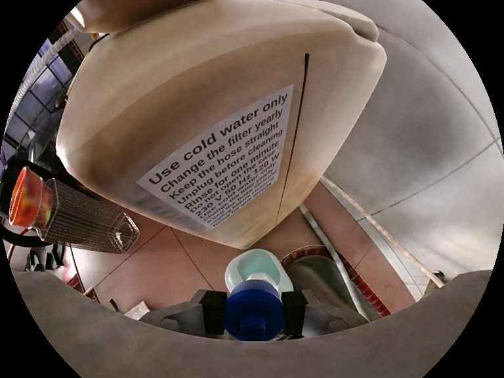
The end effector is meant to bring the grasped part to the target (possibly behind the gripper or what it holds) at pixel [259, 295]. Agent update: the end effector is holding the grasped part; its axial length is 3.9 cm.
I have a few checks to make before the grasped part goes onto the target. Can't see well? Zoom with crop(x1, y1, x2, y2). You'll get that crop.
crop(210, 250, 310, 350)
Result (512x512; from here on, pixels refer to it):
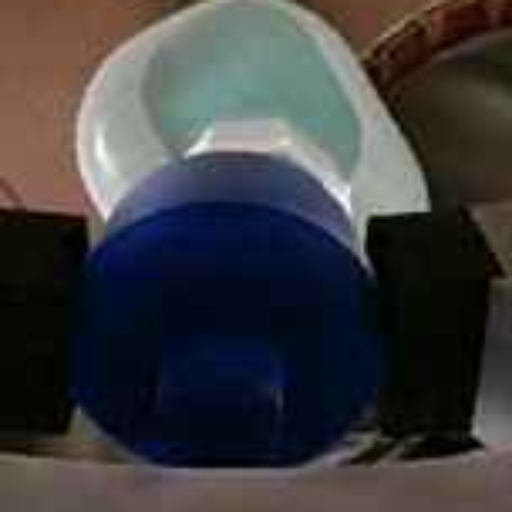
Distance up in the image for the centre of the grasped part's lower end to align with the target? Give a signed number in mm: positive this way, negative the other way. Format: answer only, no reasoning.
4
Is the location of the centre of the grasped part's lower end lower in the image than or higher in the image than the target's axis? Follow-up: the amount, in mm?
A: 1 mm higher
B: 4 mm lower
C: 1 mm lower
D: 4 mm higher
B
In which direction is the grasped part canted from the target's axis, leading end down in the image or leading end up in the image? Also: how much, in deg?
Up, 3°
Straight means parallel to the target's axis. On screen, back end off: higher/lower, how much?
Lower, 3°
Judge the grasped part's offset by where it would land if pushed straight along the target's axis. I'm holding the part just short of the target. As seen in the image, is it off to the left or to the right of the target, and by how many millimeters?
To the left, 3 mm
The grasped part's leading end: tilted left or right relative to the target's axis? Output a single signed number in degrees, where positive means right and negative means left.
0
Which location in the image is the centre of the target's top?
x=254, y=231
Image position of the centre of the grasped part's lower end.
x=229, y=269
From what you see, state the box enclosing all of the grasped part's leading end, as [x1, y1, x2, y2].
[99, 149, 360, 378]
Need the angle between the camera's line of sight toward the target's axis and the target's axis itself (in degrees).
14°
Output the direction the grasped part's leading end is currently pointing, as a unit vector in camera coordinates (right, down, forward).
[0.04, 0.30, 0.95]
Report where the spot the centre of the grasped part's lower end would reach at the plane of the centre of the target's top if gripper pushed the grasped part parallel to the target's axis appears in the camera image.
x=230, y=261
